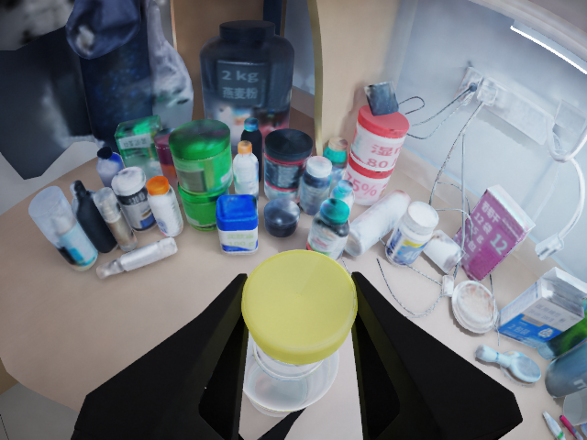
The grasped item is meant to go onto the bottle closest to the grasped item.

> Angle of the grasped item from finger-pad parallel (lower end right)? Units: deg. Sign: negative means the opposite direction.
0

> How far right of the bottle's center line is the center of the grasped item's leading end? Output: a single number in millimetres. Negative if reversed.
0.9

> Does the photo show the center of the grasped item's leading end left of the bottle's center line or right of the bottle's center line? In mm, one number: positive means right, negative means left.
0.9

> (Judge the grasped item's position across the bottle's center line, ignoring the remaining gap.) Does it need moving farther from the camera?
Yes.

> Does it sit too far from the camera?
No.
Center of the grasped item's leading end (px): [299, 315]
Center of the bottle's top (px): [293, 331]
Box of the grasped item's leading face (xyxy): [247, 271, 351, 365]
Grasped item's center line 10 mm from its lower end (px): [299, 304]
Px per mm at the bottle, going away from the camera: 1.9
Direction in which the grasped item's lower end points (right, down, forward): [0.03, 0.66, 0.75]
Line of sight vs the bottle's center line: 19°
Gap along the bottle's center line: 27.9 mm
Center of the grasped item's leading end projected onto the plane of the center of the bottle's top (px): [294, 336]
